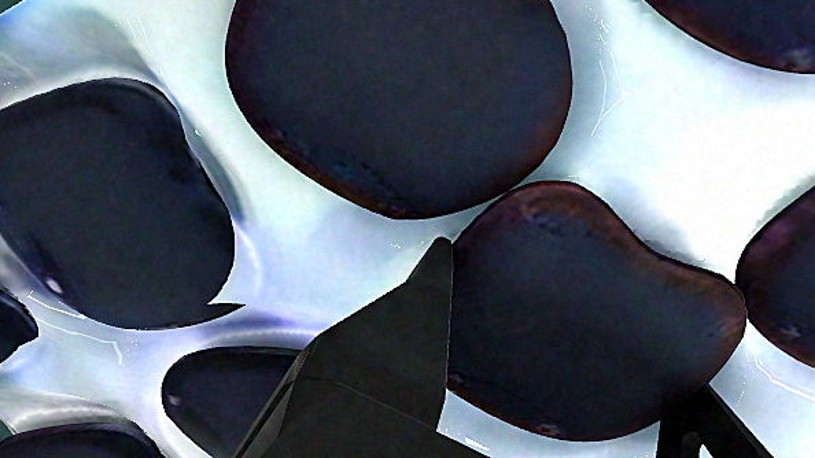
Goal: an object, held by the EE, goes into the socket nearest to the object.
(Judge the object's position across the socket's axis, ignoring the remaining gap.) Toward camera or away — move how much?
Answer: 26.2 mm away from the camera.

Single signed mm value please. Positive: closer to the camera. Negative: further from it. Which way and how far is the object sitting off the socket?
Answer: 26.2

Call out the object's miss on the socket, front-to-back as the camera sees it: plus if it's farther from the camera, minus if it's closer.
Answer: -26.2 mm

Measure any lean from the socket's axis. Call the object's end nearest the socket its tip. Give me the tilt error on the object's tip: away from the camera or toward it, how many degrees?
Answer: Away from the camera, 1.5°

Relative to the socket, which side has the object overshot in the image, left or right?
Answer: Left
